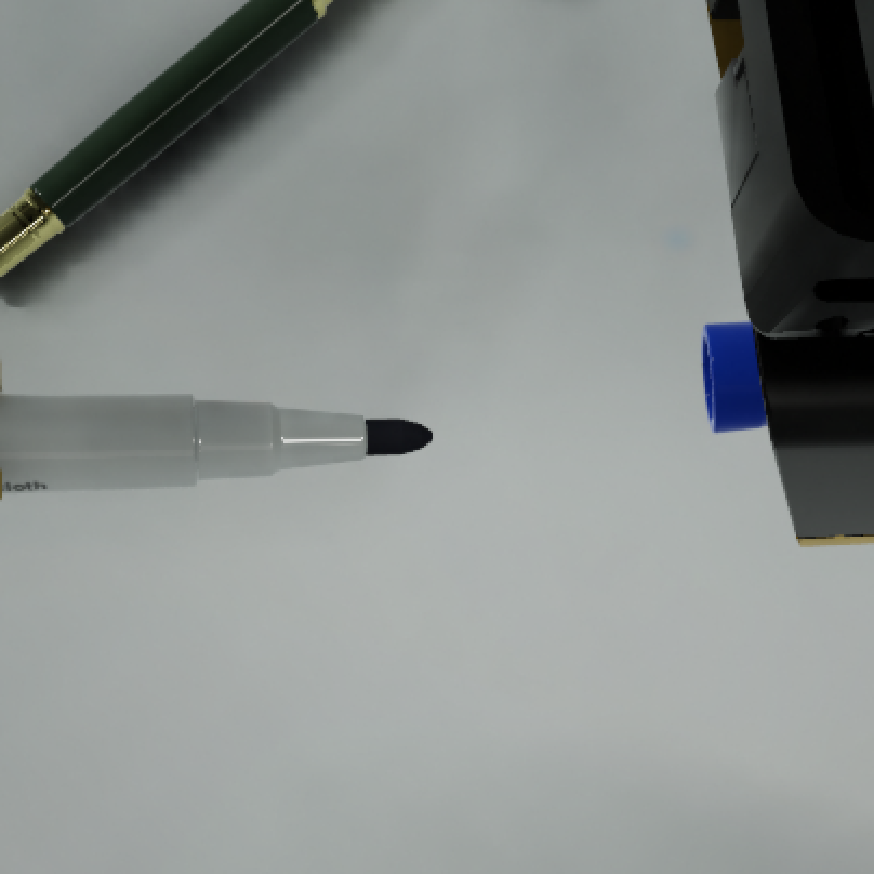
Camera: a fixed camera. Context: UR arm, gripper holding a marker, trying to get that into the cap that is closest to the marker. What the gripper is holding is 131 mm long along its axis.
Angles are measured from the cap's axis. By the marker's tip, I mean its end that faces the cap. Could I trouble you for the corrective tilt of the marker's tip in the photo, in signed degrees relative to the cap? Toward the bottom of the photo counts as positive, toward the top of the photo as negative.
-4.4°
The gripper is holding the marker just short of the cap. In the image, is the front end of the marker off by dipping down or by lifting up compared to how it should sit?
down
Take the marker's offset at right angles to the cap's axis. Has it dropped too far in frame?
Yes
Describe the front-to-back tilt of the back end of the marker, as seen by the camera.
Leaning toward the camera
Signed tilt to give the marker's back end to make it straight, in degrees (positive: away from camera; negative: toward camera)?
+15.3°
